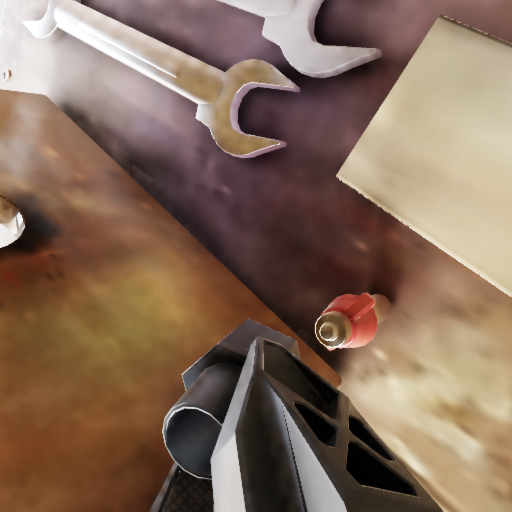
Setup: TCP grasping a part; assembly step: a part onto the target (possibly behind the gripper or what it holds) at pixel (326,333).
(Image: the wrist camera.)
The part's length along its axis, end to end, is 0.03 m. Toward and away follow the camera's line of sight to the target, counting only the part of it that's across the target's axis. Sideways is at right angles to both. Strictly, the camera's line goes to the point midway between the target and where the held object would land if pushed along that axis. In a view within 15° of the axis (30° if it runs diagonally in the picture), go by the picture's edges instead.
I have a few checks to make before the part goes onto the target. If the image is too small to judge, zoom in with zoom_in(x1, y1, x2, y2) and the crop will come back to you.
zoom_in(100, 262, 350, 512)
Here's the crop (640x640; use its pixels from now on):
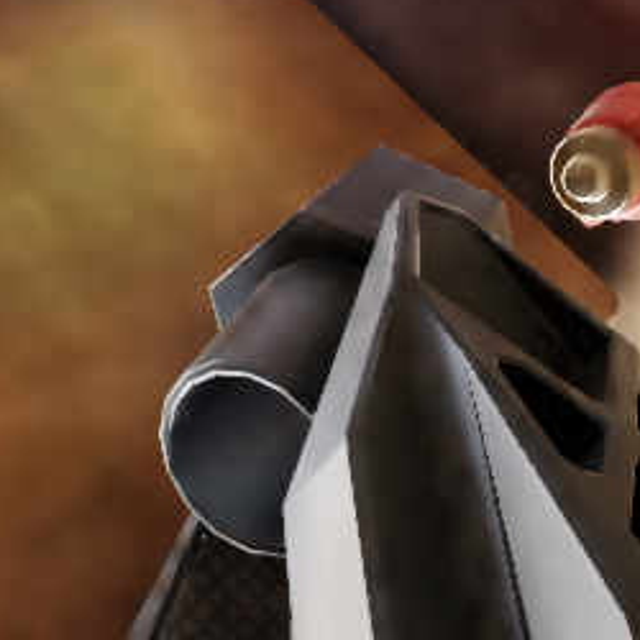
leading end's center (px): (409, 269)
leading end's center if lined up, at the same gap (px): (439, 251)
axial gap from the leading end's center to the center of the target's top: 32 mm
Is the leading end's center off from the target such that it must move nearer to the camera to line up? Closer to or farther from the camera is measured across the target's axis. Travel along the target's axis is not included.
yes
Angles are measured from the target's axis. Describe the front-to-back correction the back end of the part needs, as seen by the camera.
Leaning away from the camera
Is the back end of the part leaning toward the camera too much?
Yes
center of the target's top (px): (578, 181)
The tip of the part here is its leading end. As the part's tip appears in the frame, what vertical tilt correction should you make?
Tip tilted down
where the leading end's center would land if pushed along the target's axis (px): (552, 196)
